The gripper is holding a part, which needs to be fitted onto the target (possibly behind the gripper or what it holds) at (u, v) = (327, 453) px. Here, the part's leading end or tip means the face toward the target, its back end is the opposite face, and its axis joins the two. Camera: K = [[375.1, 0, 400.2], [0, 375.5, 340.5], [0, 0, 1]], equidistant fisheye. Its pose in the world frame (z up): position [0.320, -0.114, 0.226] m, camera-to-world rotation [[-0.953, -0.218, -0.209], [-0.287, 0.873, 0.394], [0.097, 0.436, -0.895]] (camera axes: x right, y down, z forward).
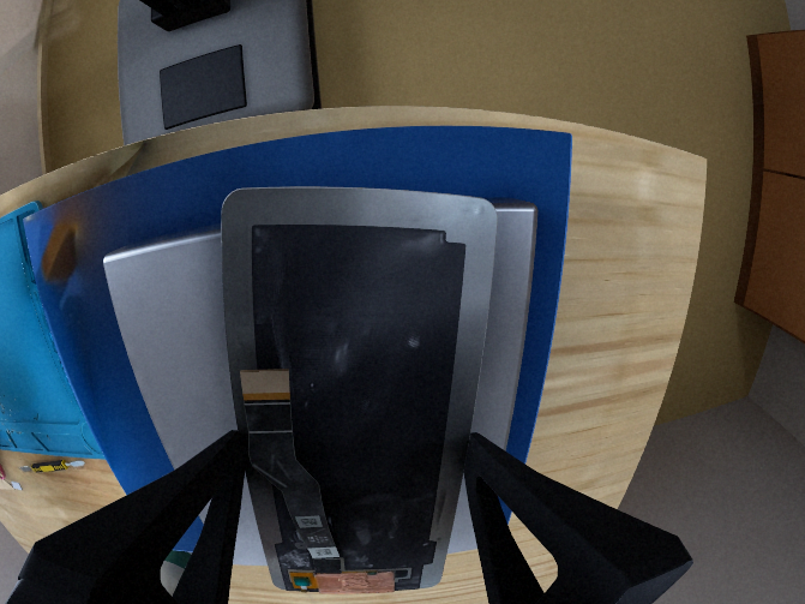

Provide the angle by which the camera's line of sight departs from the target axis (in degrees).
43
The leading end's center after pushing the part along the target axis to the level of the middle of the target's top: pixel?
[355, 408]
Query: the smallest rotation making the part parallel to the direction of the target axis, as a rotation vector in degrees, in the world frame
[-7, -1, 0]
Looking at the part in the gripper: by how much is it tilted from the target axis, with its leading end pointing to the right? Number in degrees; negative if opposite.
-1
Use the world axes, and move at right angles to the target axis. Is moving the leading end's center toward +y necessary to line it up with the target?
Yes
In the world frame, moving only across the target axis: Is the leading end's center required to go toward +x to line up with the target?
Yes
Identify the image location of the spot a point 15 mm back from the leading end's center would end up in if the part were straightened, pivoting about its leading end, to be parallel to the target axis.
[355, 486]
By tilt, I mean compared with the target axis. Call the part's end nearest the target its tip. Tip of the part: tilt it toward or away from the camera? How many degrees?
Toward, 7°
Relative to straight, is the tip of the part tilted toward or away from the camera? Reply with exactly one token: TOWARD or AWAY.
AWAY
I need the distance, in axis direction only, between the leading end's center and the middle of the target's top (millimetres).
24.3
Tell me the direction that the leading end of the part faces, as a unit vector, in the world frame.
[-0.01, 0.12, -0.99]
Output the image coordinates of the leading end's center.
[355, 452]
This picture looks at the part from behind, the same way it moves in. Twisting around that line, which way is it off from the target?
Clockwise.
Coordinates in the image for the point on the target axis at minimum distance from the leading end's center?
[324, 498]
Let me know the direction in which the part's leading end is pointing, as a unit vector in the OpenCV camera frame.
[-0.12, -0.32, 0.94]
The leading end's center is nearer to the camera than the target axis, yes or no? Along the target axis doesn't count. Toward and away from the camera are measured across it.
Yes
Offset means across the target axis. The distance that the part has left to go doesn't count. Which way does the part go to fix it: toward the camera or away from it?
Away from the camera, 24.0 mm.
